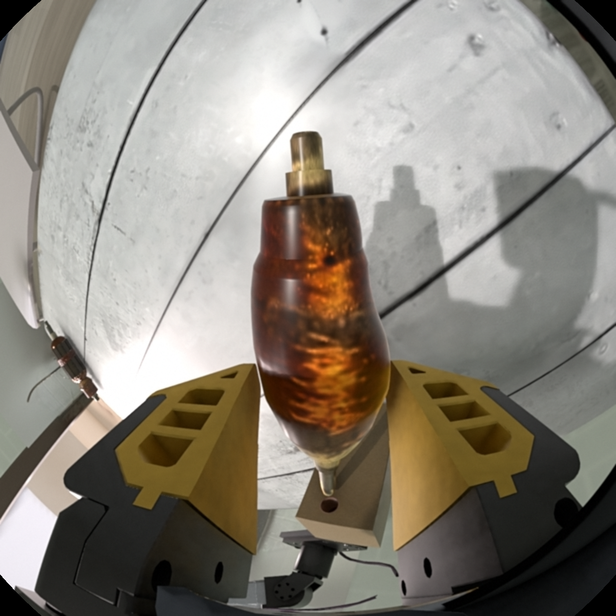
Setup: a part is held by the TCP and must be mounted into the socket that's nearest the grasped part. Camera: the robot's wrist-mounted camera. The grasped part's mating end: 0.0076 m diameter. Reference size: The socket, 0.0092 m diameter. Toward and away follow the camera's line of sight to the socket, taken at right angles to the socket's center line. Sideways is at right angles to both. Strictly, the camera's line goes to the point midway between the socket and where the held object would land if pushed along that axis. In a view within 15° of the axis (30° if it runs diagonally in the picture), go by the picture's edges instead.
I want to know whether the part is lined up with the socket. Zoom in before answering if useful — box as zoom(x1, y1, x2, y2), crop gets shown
zoom(280, 430, 380, 530)
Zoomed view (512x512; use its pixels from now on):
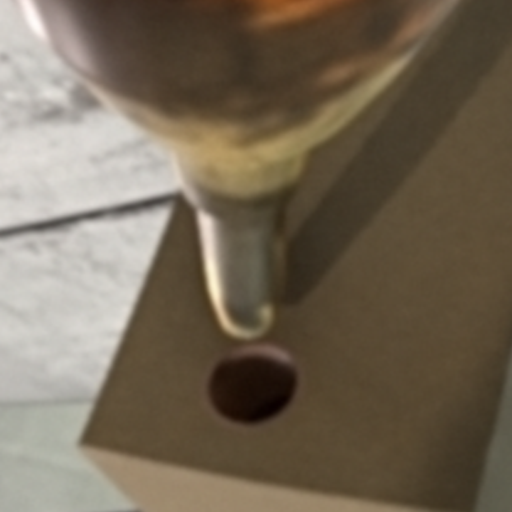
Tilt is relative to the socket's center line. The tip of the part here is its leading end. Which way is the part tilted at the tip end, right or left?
Left
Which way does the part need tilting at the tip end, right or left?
Right
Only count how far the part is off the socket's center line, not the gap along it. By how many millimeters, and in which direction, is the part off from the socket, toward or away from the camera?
6.5 mm away from the camera
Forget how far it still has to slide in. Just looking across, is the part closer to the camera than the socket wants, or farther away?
farther away
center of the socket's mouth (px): x=252, y=384
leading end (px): x=248, y=317
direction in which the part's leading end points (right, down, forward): [0.09, 0.90, 0.43]
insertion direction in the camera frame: [0.29, 0.86, 0.41]
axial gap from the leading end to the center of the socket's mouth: 0.13 cm
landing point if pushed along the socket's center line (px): x=252, y=322
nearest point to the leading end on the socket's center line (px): x=249, y=379
